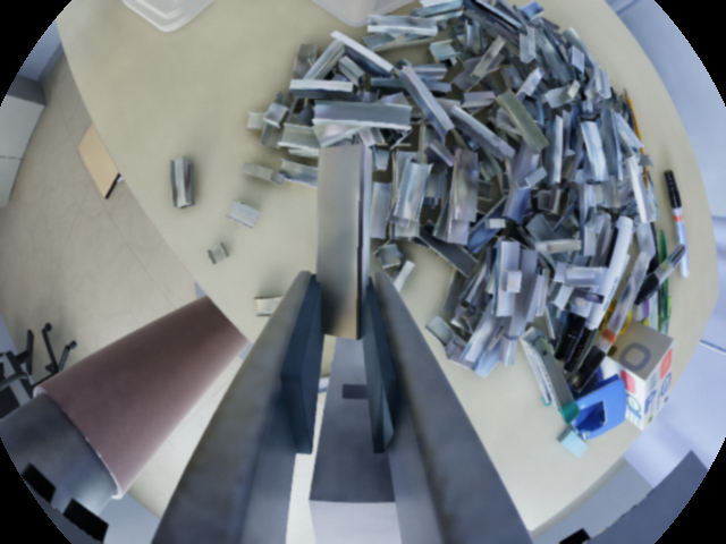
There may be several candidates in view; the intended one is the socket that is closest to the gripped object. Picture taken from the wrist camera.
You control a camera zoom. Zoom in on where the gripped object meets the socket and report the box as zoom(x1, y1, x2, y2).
zoom(210, 140, 500, 430)
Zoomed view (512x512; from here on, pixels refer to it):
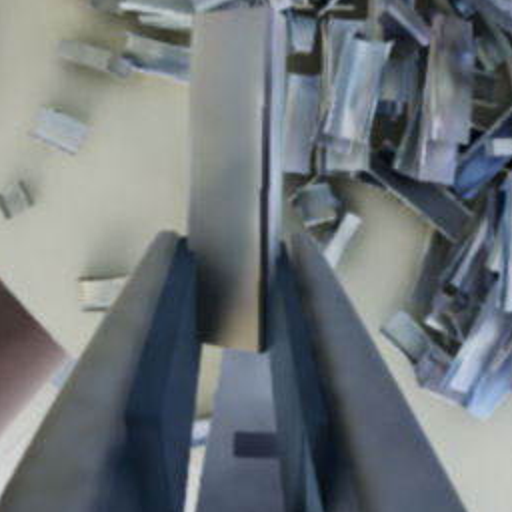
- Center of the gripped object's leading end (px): (232, 340)
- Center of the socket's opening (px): (275, 445)
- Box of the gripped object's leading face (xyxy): [186, 328, 277, 354]
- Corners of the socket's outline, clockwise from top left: (233, 431), (315, 433), (320, 458), (231, 457)
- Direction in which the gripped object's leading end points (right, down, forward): [-0.02, 0.99, 0.15]
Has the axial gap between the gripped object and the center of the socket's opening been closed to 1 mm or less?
No
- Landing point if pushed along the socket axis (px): (230, 444)
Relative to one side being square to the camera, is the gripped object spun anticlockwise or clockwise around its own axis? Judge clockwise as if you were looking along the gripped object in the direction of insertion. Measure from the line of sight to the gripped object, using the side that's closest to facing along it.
Clockwise
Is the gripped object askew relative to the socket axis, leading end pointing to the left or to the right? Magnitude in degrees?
Right, 1 degree
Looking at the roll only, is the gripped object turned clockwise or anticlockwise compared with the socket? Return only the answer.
Clockwise
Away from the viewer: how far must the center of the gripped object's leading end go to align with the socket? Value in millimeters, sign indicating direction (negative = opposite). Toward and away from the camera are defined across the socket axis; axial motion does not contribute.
0
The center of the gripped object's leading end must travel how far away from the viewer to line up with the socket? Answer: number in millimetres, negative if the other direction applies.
0
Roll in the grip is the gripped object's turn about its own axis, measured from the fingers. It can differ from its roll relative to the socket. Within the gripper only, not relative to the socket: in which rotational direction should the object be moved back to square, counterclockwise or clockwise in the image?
Counterclockwise
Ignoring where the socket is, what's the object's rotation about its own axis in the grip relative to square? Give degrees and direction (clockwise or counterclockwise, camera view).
24° clockwise
